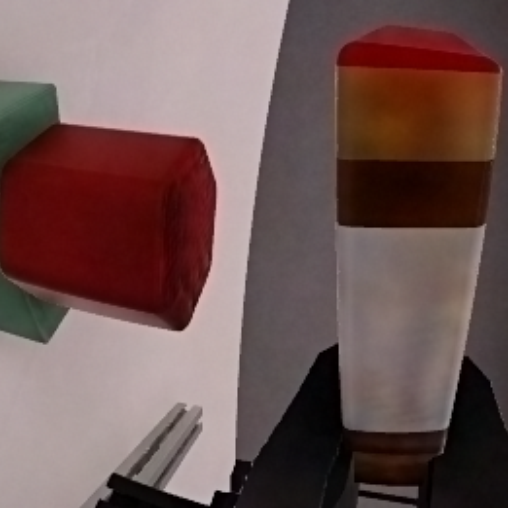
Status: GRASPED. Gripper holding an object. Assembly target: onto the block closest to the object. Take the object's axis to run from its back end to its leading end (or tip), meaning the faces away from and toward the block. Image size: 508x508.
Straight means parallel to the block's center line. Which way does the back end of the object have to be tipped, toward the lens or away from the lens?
Away from the lens

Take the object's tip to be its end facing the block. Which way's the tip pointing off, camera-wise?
Away from the camera.

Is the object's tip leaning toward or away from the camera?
It's leaning away from the camera.

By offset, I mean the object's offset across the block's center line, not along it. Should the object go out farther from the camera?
Yes

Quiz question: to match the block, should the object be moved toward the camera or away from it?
Away from it

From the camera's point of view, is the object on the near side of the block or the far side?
The near side.
